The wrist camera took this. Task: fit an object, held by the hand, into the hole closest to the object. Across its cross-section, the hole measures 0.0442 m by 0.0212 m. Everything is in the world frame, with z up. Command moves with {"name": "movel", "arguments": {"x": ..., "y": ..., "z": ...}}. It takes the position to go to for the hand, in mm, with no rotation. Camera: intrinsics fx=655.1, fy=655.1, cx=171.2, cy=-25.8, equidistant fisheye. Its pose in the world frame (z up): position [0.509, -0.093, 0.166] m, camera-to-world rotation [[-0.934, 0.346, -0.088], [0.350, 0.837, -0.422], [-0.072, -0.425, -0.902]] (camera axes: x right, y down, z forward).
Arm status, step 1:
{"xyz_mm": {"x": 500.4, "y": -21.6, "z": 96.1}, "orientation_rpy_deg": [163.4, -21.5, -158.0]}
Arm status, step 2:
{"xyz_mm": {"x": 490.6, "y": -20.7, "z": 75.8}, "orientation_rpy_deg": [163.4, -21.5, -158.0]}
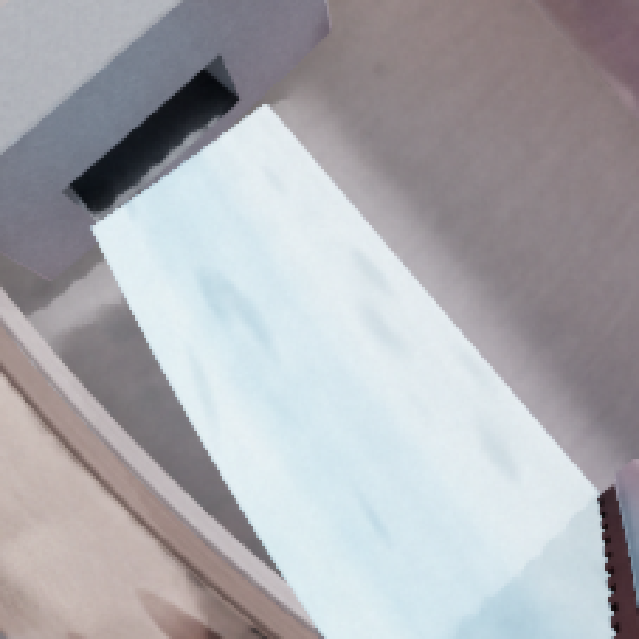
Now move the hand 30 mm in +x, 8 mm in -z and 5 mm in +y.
{"name": "movel", "arguments": {"x": 520.6, "y": -15.7, "z": 67.8}}
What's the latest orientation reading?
[163.4, -21.5, -158.0]
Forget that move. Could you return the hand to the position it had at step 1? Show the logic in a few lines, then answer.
Now at {"x": 490.6, "y": -20.7, "z": 75.8}
Move by {"x": 9.8, "y": -0.9, "z": 20.3}
x: 490.6 + 9.8 = 500.4
y: -20.7 - 0.9 = -21.6
z: 75.8 + 20.3 = 96.1
Answer: {"name": "movel", "arguments": {"x": 500.4, "y": -21.6, "z": 96.1}}
